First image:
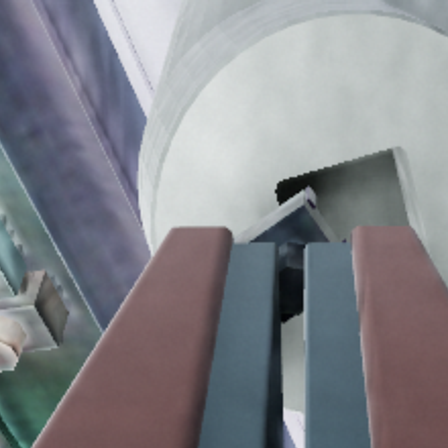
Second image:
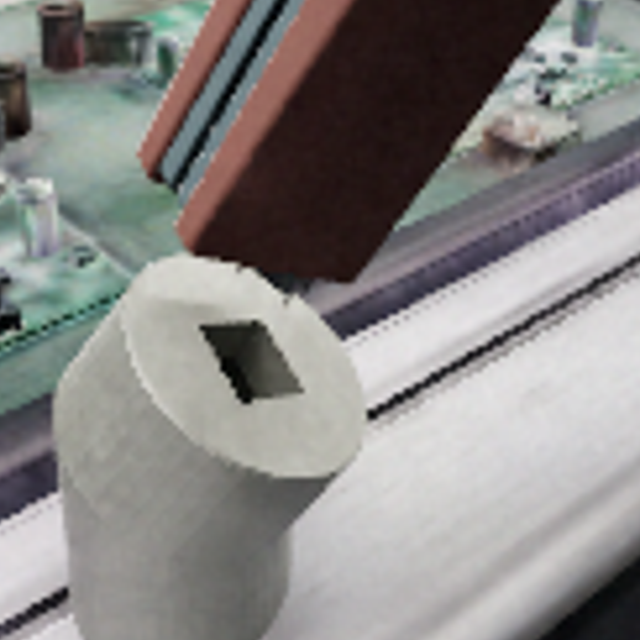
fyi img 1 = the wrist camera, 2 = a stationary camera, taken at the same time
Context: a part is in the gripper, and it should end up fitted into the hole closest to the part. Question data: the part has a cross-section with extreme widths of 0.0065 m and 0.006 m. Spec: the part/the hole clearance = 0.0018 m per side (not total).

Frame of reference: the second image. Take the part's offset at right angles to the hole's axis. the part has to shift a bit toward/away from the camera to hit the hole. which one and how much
toward, 4.3 mm
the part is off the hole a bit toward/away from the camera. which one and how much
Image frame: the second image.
away, 4.3 mm
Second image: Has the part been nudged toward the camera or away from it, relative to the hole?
Away from it
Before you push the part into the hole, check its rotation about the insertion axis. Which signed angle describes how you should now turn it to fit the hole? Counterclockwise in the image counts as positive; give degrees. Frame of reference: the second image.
-20.5°
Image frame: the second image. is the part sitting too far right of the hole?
no
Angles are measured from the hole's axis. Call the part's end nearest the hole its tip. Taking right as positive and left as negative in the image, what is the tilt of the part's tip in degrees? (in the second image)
9.1°
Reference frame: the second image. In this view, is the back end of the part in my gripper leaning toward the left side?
Yes
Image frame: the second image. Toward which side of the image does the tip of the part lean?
Right
